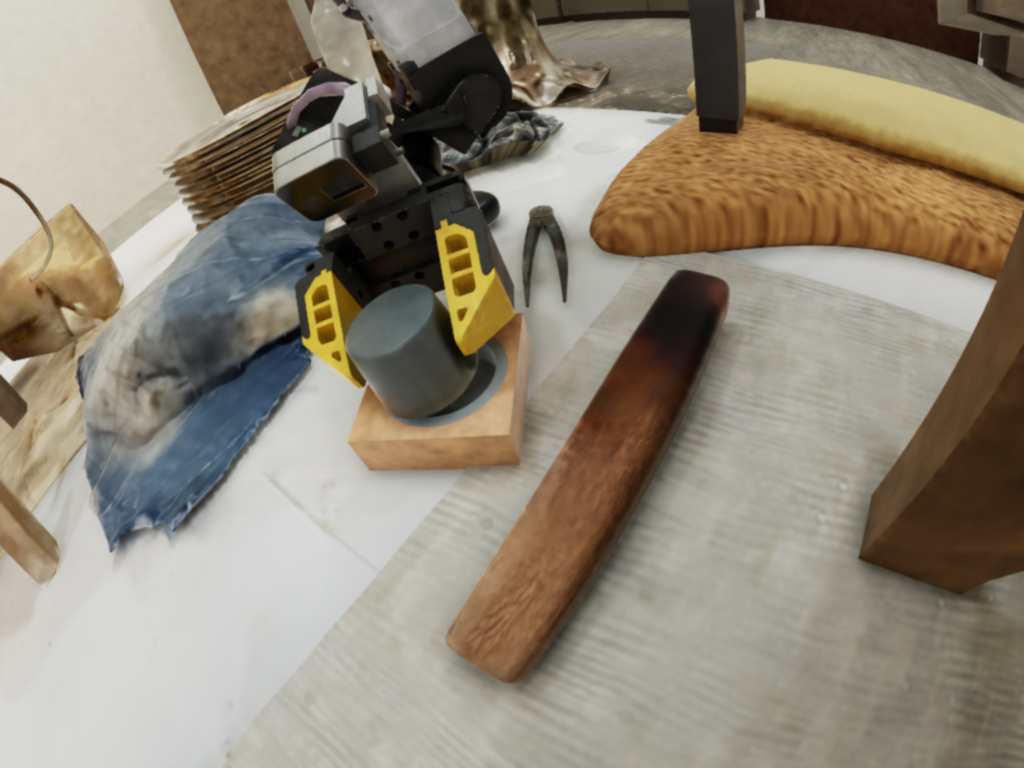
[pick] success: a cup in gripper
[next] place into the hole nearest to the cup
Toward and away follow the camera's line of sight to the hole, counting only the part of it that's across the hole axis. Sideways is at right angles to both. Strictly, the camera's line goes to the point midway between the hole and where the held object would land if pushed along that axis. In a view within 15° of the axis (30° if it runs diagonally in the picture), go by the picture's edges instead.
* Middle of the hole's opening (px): [442, 373]
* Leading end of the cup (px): [428, 373]
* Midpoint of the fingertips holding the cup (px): [406, 364]
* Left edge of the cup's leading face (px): [382, 402]
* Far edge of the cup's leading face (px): [415, 344]
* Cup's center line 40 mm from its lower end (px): [390, 323]
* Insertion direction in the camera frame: [0.21, 0.67, 0.72]
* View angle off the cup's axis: 51 degrees
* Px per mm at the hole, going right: 1.8
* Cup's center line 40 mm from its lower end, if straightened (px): [402, 317]
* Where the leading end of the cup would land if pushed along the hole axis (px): [431, 379]
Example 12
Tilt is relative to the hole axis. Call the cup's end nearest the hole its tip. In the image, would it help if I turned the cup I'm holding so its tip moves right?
No
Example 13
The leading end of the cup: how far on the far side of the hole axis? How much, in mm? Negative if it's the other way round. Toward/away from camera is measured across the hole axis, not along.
-0.6
